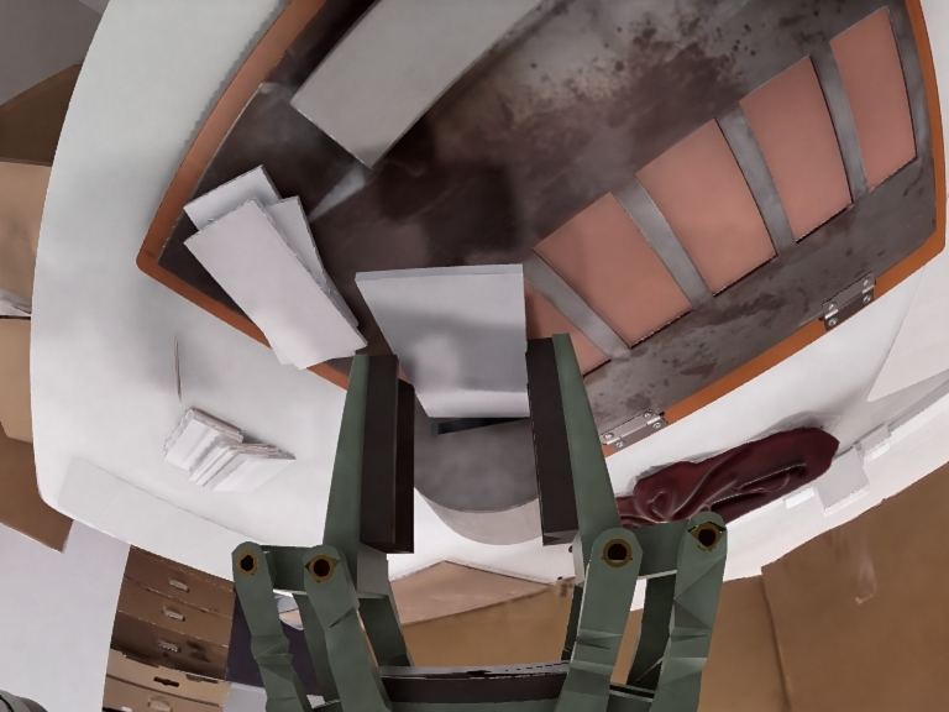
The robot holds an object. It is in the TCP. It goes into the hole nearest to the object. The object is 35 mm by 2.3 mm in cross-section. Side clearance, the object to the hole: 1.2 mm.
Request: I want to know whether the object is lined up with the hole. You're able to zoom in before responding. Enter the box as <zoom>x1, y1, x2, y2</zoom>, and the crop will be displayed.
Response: <zoom>250, 120, 650, 520</zoom>
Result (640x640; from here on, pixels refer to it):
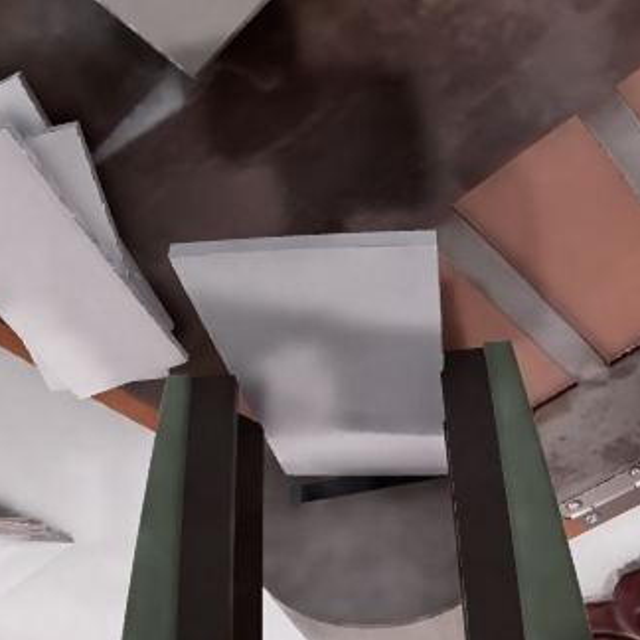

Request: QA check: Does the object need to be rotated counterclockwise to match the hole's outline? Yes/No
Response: Yes

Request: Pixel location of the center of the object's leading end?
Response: (366, 470)

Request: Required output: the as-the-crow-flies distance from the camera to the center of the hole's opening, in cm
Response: 16.2 cm

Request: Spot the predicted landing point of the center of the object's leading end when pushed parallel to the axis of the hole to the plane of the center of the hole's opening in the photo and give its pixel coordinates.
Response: (371, 482)

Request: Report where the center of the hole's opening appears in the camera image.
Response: (382, 479)

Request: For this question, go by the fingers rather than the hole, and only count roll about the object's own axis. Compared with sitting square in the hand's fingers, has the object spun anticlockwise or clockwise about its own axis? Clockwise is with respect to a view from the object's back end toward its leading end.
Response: Clockwise

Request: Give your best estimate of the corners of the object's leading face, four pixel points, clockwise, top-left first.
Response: (287, 465), (447, 464), (447, 475), (286, 475)

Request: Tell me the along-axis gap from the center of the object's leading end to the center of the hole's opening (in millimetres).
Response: 5

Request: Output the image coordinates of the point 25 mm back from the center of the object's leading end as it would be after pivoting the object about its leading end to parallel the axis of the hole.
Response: (336, 396)

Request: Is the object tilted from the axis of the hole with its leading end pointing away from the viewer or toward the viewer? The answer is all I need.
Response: Away

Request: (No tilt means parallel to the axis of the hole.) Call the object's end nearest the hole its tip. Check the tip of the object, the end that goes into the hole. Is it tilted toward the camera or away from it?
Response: Away from it

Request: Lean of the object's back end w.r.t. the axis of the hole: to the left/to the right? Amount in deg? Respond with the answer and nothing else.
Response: 2° right

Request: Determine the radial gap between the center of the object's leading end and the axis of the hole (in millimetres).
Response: 3
